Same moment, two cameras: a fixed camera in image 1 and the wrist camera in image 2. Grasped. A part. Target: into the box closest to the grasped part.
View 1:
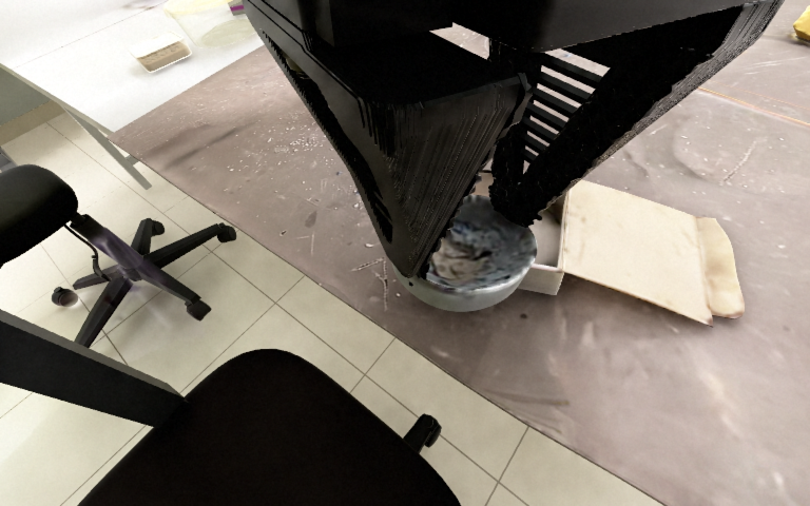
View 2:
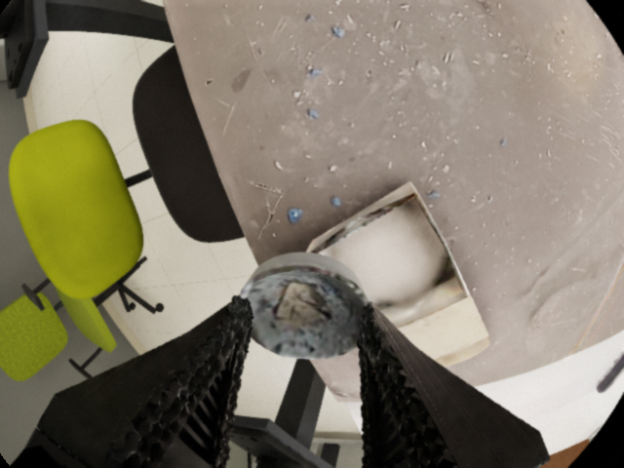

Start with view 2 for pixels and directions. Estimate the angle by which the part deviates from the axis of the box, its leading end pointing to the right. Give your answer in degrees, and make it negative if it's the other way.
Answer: -11.0

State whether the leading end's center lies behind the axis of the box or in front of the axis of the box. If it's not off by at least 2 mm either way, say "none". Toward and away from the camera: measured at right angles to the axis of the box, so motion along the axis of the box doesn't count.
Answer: Behind

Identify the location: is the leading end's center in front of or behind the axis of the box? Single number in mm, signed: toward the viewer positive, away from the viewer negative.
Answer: -13.7
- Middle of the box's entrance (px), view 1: (502, 211)
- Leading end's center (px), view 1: (456, 261)
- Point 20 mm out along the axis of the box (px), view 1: (505, 175)
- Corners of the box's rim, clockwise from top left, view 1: (458, 168), (571, 178), (562, 268), (429, 246)
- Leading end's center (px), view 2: (305, 300)
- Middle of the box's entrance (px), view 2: (390, 281)
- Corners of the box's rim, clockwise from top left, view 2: (303, 260), (416, 196), (468, 298), (369, 339)
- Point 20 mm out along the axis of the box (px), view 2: (391, 316)
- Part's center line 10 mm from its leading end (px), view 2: (303, 317)
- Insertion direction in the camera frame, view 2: [0.23, -0.43, 0.87]
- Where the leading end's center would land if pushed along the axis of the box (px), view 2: (307, 293)
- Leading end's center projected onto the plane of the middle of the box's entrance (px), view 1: (457, 269)
